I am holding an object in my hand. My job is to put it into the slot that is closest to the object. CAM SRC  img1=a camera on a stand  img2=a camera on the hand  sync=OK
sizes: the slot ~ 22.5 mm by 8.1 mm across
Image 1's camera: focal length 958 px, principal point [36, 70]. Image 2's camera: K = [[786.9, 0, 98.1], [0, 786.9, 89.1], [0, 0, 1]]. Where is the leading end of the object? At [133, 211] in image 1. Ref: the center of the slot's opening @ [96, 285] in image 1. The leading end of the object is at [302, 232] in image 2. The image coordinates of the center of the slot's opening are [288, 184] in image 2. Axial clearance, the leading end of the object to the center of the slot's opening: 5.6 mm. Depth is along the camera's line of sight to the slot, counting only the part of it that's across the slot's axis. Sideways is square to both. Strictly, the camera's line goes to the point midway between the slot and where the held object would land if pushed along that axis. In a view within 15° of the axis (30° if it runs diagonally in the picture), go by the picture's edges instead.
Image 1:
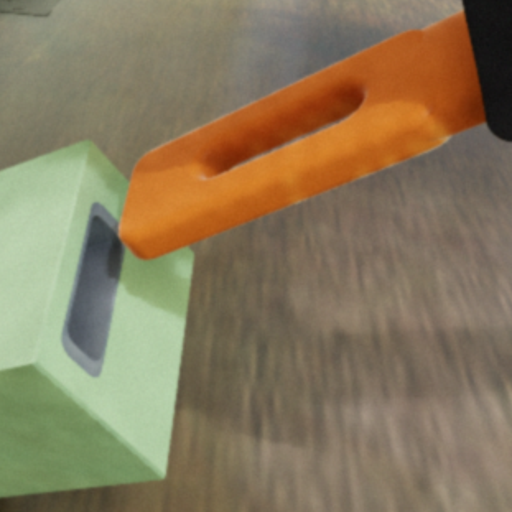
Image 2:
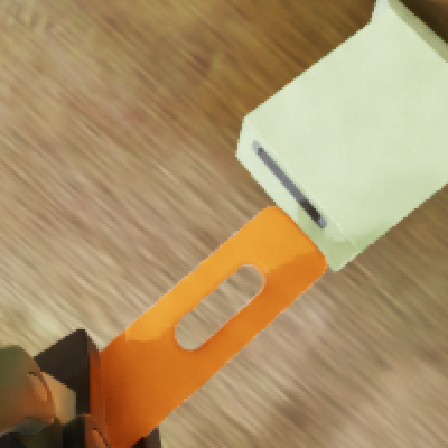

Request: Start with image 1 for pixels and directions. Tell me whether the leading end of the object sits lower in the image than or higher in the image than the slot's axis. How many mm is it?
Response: 9.1 mm higher
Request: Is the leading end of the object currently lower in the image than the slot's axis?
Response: No
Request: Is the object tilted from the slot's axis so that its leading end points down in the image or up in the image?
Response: Down
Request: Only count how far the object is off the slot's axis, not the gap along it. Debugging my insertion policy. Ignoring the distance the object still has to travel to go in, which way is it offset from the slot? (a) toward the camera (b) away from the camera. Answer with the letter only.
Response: b
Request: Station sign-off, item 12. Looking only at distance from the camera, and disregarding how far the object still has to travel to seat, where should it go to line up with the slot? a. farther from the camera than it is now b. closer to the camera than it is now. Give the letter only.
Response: b
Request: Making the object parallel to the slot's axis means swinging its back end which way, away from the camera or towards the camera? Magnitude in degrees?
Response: 0°
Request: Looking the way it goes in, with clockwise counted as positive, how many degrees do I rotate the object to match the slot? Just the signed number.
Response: -6
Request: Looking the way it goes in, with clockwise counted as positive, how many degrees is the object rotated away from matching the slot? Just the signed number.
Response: +6
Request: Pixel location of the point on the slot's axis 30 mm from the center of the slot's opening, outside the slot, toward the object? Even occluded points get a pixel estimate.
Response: [278, 238]
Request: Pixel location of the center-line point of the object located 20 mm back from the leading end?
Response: [243, 162]
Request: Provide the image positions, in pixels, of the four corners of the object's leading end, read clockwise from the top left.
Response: [130, 159], [153, 184], [135, 266], [110, 241]
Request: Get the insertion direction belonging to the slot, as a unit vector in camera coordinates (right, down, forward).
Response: [-0.77, 0.33, 0.55]
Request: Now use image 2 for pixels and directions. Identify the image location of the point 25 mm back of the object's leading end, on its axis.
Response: [226, 301]
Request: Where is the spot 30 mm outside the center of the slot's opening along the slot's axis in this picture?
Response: [192, 257]
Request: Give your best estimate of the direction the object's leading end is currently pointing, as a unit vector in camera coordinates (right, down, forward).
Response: [0.77, -0.60, 0.23]
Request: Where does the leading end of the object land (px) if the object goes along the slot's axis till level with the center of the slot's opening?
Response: [320, 218]
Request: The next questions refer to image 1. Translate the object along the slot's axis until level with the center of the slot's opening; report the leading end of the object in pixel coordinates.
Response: [103, 219]
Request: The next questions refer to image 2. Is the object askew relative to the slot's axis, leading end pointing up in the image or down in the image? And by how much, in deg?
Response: 4° up
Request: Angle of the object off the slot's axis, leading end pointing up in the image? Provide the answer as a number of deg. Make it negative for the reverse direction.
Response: 4
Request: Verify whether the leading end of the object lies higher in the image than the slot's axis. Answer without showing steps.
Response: No
